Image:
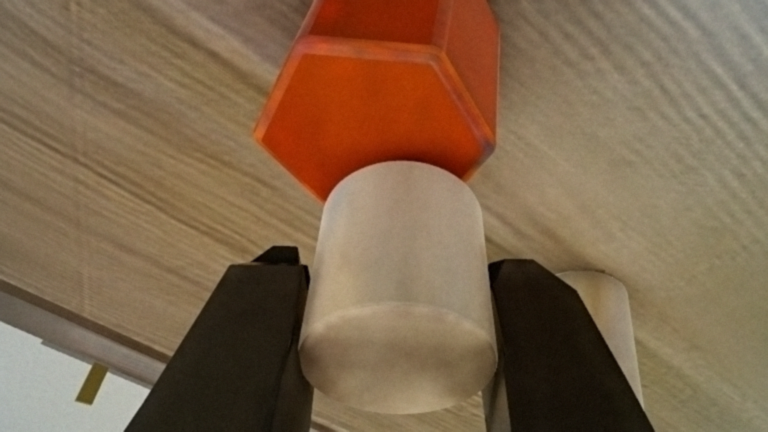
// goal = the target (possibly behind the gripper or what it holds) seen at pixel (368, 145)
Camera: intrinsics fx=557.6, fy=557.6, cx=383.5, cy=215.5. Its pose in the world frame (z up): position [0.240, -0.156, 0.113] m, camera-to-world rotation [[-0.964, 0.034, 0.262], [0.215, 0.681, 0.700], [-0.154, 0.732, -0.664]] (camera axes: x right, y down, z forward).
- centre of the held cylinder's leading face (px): [401, 221]
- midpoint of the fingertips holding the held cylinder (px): [399, 299]
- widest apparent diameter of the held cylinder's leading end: 158 px
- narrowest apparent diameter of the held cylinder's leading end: 114 px
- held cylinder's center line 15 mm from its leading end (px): [400, 285]
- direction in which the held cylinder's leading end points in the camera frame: [0.04, -0.69, 0.73]
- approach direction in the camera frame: [0.15, -0.73, 0.66]
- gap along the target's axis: 0.46 cm
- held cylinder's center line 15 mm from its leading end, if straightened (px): [389, 289]
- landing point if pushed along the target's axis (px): [405, 203]
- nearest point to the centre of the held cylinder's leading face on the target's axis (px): [363, 162]
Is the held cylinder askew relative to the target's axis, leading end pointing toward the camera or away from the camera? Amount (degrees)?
5° away
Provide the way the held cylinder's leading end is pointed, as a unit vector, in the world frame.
[0.13, 0.05, -0.99]
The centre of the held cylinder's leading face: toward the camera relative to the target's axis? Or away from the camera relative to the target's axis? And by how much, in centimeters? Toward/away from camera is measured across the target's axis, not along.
1.24 cm away
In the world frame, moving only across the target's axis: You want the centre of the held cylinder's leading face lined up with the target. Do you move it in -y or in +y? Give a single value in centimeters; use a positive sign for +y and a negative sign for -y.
-1.47
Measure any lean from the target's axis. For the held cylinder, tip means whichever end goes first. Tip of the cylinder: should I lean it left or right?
Right.
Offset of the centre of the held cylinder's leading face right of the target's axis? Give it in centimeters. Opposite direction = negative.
0.87
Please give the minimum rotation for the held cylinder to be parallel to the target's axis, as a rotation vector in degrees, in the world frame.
[-3, 8, 0]
